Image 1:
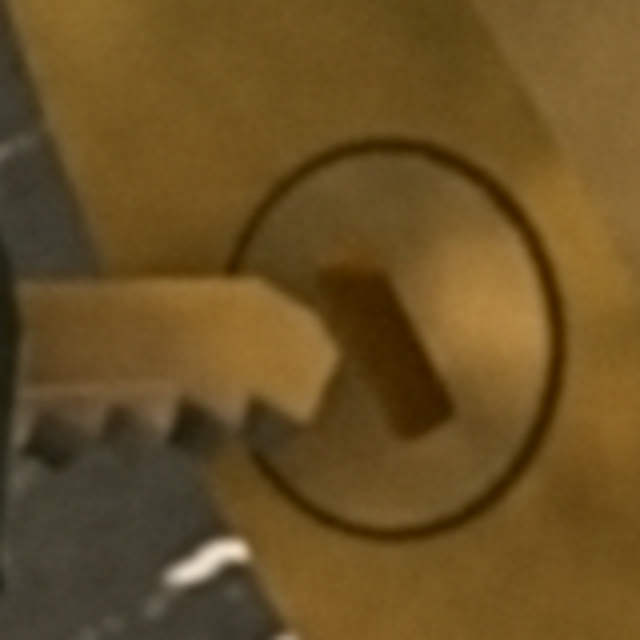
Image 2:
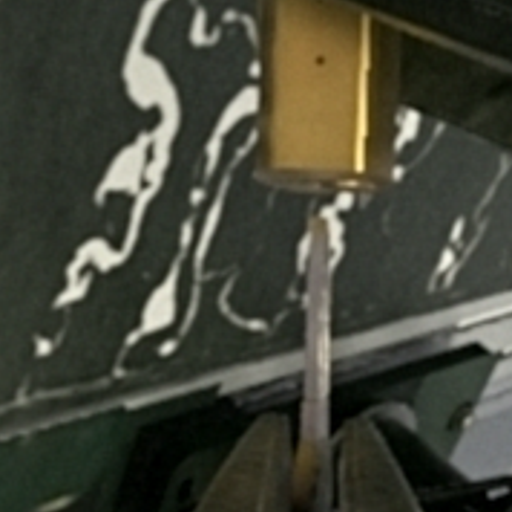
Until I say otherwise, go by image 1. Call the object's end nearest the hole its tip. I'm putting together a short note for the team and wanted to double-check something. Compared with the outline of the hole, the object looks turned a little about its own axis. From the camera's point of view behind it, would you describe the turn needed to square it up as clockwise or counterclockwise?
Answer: Clockwise
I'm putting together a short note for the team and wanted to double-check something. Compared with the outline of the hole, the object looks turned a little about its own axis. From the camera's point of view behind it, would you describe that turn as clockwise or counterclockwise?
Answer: Counterclockwise
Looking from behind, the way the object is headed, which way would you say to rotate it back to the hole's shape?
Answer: Clockwise.
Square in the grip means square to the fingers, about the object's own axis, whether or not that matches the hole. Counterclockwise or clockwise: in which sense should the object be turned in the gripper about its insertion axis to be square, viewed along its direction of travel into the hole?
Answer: Clockwise
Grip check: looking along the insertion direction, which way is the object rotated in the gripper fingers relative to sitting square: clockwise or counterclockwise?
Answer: Counterclockwise
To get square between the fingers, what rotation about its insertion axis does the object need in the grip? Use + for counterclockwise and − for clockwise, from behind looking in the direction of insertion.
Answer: -10°
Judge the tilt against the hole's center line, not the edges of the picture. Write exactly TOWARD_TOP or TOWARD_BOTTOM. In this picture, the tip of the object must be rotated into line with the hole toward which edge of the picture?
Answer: TOWARD_TOP
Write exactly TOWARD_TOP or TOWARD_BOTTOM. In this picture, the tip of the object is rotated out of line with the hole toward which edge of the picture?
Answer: TOWARD_BOTTOM
